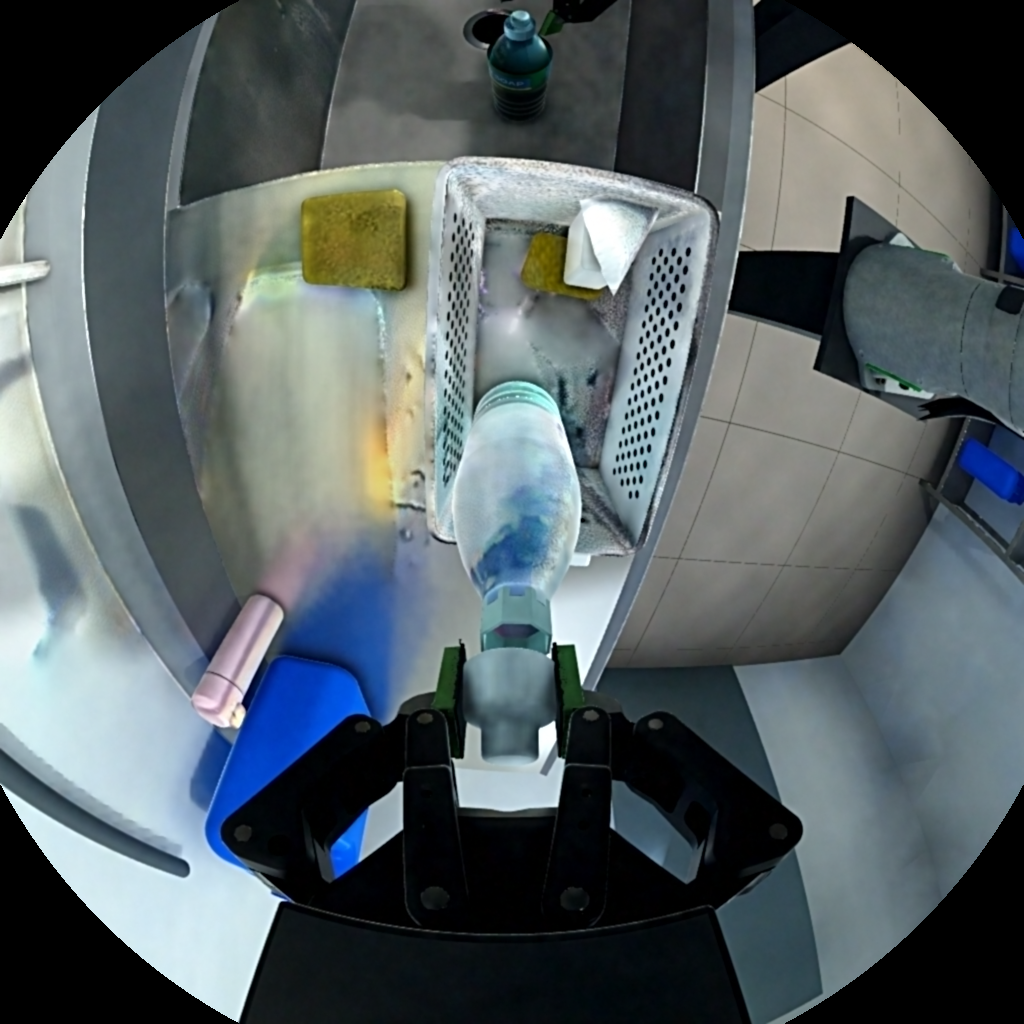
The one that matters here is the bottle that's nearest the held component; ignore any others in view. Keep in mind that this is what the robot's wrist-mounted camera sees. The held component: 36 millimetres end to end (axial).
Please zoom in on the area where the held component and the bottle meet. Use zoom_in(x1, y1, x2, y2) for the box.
zoom_in(360, 580, 600, 820)
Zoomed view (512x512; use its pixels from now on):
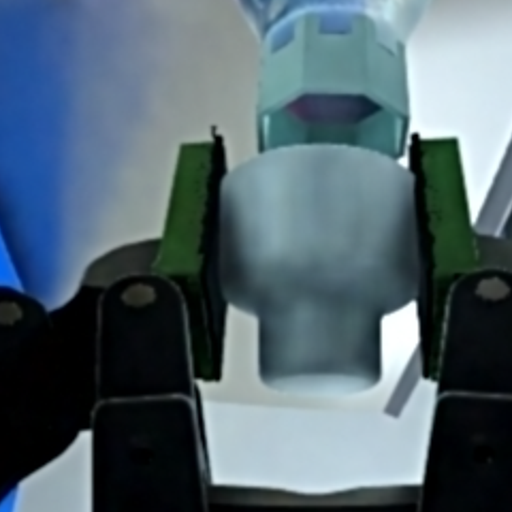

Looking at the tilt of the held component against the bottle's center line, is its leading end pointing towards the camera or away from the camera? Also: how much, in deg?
8 degrees towards

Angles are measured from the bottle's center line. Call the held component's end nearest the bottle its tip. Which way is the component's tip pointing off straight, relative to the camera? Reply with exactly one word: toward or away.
toward

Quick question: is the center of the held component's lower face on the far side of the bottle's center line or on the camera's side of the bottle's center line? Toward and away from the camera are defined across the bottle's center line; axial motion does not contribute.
Far side

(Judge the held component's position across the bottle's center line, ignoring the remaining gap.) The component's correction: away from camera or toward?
Toward the camera.

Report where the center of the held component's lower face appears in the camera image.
(319, 188)

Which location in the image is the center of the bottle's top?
(332, 137)

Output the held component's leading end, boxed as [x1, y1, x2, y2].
[221, 140, 418, 227]

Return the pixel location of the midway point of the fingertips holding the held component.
(320, 180)

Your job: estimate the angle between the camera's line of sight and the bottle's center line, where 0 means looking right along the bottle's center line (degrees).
52

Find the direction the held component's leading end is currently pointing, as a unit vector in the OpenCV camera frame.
[-0.01, -0.66, 0.75]

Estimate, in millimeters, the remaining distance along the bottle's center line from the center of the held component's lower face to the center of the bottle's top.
10.1 mm

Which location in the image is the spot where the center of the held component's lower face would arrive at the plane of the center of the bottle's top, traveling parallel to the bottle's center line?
(320, 144)

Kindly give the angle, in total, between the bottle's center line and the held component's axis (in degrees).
8
